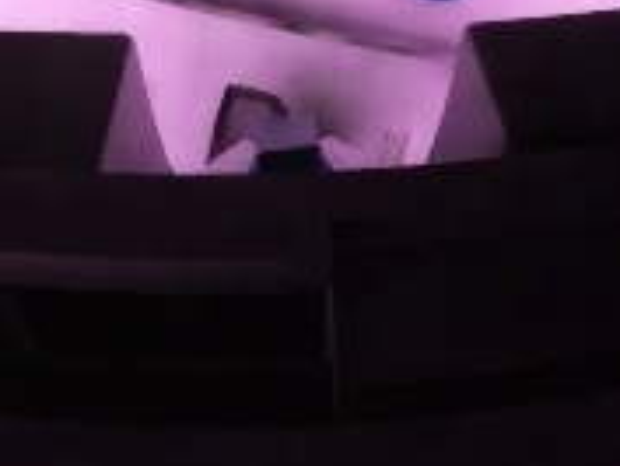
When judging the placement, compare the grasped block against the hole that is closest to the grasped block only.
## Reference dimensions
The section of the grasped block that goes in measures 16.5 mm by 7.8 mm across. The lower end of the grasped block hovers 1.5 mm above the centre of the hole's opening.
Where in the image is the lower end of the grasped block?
[288, 154]
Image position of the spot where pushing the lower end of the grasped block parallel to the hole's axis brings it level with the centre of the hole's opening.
[287, 151]
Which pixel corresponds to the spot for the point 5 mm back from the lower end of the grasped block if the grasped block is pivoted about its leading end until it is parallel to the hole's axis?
[290, 162]
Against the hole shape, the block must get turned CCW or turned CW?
CW
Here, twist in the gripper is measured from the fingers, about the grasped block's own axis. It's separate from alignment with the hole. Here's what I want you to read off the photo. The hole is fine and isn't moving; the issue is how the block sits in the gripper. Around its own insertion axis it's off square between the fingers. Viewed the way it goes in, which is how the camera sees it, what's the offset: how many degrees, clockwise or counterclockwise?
7 degrees counterclockwise
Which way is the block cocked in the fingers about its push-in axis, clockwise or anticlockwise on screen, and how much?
anticlockwise, 7°
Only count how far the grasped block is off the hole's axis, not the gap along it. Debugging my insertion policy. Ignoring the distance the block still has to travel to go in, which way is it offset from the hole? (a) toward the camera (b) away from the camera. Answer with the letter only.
b
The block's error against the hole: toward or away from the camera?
Away
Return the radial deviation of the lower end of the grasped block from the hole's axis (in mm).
7.9
